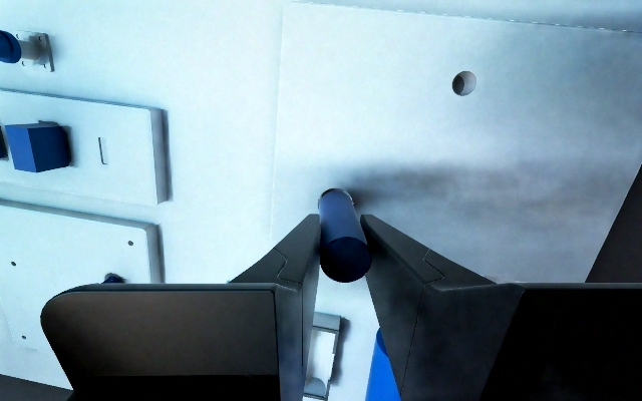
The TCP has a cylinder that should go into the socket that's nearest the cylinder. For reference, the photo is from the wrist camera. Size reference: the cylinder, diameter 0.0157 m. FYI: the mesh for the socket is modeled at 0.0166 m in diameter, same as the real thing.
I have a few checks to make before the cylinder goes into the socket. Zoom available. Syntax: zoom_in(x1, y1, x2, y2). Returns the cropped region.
zoom_in(270, 160, 400, 290)
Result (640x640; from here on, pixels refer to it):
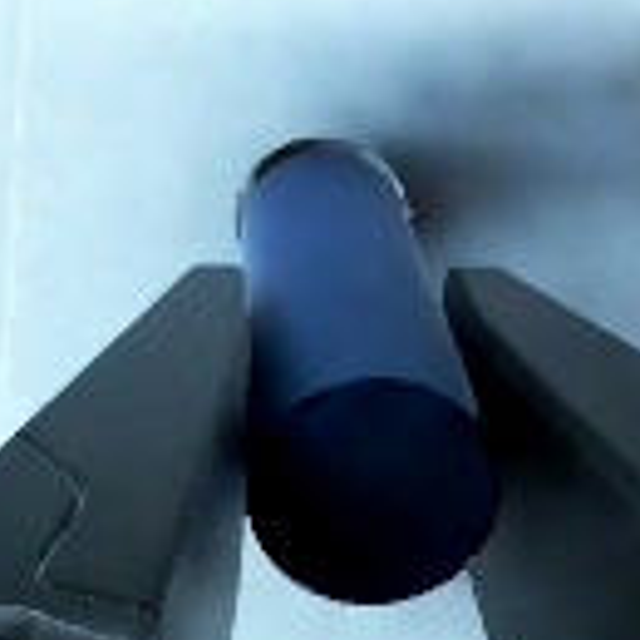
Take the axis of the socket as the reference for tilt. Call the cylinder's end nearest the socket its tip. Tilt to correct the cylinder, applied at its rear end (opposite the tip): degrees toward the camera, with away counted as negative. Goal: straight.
-2°
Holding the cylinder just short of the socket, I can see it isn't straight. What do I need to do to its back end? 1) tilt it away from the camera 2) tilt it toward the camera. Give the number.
1
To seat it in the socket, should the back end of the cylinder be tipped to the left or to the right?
left
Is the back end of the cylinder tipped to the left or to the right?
right
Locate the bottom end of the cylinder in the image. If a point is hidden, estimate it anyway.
[323, 230]
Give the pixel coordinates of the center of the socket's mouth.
[322, 223]
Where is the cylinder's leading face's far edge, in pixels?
[305, 306]
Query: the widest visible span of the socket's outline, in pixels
175
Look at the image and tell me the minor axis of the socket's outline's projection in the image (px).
164
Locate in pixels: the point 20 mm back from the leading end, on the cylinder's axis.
[339, 313]
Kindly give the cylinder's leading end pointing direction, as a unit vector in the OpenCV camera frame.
[-0.02, -0.31, 0.95]
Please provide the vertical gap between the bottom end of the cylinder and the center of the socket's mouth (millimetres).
3
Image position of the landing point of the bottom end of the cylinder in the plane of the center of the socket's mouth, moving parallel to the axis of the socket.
[325, 219]
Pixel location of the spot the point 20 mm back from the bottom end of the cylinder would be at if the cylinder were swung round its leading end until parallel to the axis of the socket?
[303, 312]
